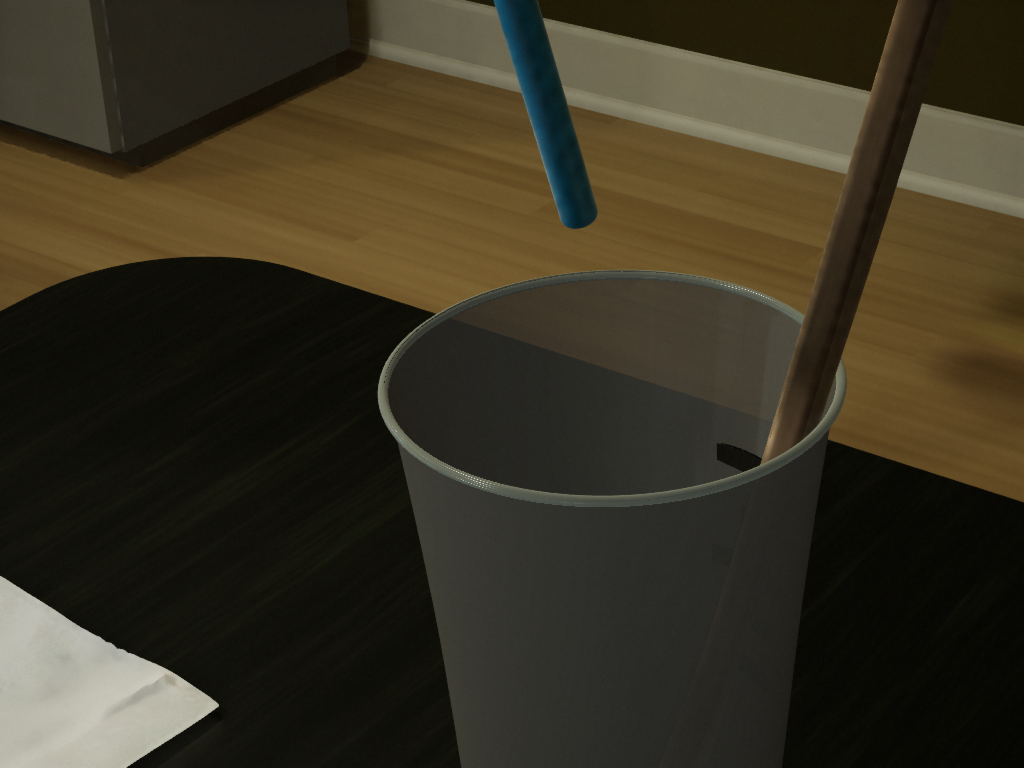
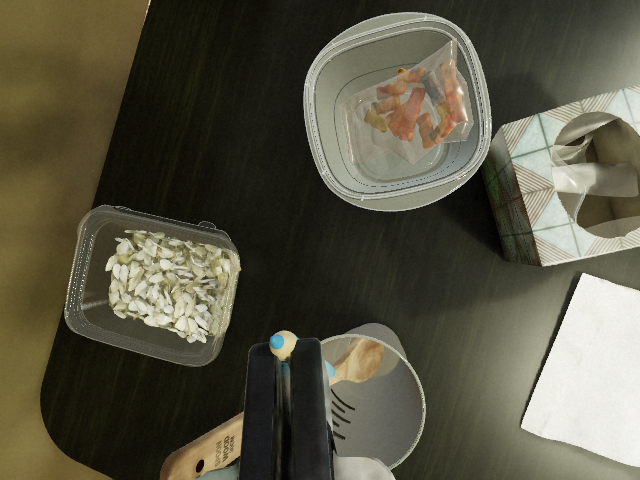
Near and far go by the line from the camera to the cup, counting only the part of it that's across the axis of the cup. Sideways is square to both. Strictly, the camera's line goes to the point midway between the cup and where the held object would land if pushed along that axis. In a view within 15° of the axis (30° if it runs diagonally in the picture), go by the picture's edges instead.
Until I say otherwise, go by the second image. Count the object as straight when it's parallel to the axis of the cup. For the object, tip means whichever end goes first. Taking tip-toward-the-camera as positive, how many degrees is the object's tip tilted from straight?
-18.4 degrees
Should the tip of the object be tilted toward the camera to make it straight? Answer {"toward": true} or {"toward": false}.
{"toward": true}
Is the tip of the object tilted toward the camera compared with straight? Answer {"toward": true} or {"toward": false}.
{"toward": false}
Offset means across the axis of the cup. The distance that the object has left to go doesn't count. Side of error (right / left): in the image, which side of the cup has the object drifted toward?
Left
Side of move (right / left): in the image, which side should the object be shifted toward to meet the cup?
Right
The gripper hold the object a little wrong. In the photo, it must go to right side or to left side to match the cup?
Right side
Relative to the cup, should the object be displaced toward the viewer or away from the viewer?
Away from the viewer
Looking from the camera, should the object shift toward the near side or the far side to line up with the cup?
Far side
